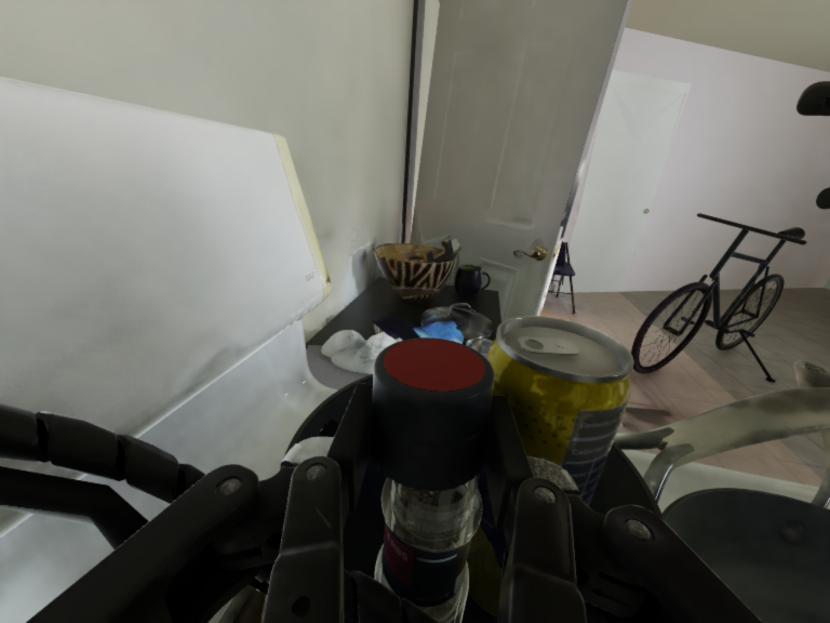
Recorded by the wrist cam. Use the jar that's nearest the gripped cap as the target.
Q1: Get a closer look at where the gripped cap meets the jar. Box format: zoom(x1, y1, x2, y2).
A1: zoom(330, 370, 550, 590)
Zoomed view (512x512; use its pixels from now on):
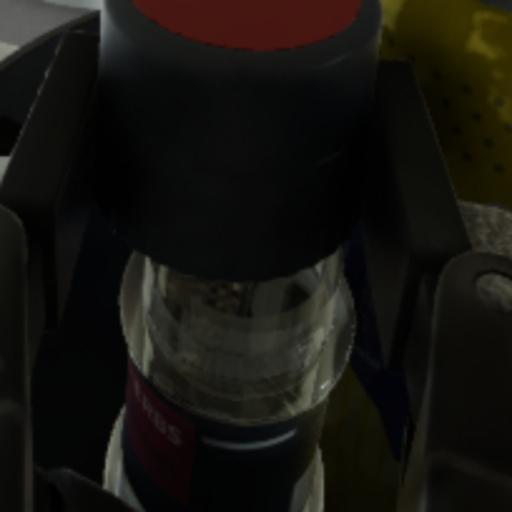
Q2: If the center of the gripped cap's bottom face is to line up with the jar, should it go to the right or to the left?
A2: Right
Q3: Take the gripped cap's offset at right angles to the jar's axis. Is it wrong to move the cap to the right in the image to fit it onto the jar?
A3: No
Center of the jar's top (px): (244, 240)
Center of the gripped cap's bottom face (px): (226, 165)
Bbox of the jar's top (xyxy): [145, 167, 343, 332]
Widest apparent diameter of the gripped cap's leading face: 278 px
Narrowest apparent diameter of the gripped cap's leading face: 202 px
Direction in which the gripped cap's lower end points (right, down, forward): [-0.06, 0.93, 0.36]
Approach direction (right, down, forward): [-0.07, 0.92, 0.38]
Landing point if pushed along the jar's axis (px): (219, 236)
